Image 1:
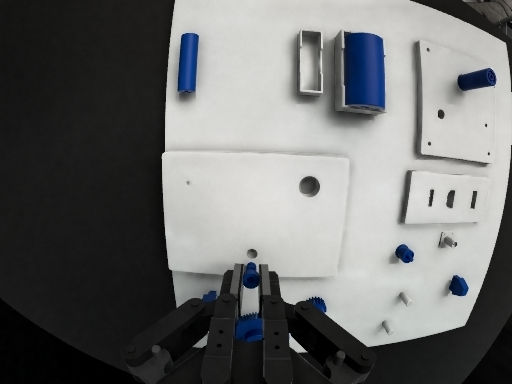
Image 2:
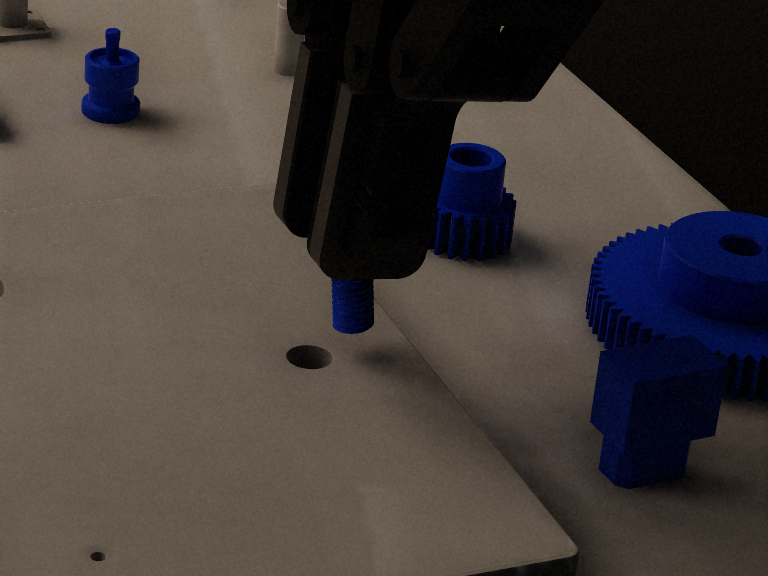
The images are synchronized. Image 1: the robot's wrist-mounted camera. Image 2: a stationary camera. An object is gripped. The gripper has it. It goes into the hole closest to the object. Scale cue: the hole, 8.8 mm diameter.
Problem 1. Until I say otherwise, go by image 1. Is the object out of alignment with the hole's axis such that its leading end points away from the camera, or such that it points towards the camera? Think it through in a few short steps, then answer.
If it were straight, the object would be seen about 28° from end-on
It's seen about 23° from end-on
Its back end leans 28 - 23 = 5° towards the camera, so its leading end points away from the camera
Answer: away
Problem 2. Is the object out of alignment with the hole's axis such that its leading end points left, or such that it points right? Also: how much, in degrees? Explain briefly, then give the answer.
Leading end at (251, 266)
20 mm back along its center line: (251, 276)
If it were straight, that would be at (250, 278)
The difference has a component of 0.6 px right
At about 1.32 px/mm, that's 0.6 / 1.32 = 0.5 mm
Its back end leans asin(0.5 / 20) = 1° that way, so its leading end points left
Answer: left, 1°
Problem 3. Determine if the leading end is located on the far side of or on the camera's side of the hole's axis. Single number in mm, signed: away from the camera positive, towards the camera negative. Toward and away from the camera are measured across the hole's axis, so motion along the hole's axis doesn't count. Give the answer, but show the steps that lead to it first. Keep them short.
Image 1: leading end at (251, 266), hole at (251, 254)
Image 2: leading end at (353, 323), hole at (309, 356)
Let g be the gap along the axis, d the offset away from image 1's camera, and s the offset to the right in image 1
s ≈ 0.5 mm
In image 1 it looks 10.5 mm out along the axis: 0.43 g + 0.9 d = 10.5
In image 2 it looks 7.1 mm out along the axis: 0.86 g + 0.17 d + 0.47 s = 7.1
Solving: g = 6.3 mm, d = 8.7 mm
Answer: +8.7
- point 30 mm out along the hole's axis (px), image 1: (250, 271)
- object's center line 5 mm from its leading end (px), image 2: (352, 301)
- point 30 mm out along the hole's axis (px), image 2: (320, 220)
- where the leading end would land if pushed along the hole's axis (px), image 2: (351, 350)
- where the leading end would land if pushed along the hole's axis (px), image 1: (251, 263)
